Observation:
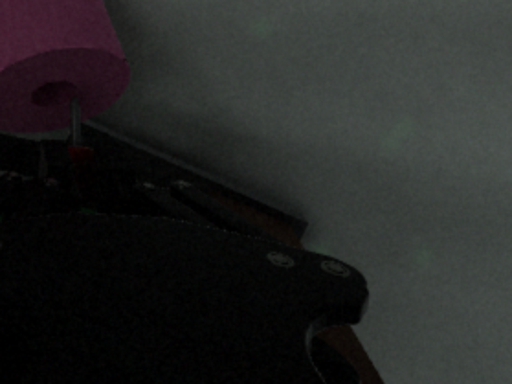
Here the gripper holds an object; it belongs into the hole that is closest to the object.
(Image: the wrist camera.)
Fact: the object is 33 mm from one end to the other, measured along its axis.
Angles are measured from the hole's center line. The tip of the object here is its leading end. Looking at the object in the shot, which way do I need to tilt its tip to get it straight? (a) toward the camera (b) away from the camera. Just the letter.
b

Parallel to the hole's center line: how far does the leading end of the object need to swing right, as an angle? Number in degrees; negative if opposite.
-15

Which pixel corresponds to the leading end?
[74, 96]

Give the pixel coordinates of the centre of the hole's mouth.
[53, 94]

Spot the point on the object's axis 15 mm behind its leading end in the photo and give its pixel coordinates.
[76, 142]

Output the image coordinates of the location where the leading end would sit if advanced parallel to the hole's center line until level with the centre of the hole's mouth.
[72, 89]

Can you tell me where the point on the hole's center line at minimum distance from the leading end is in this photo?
[55, 101]

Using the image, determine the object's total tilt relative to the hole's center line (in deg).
20
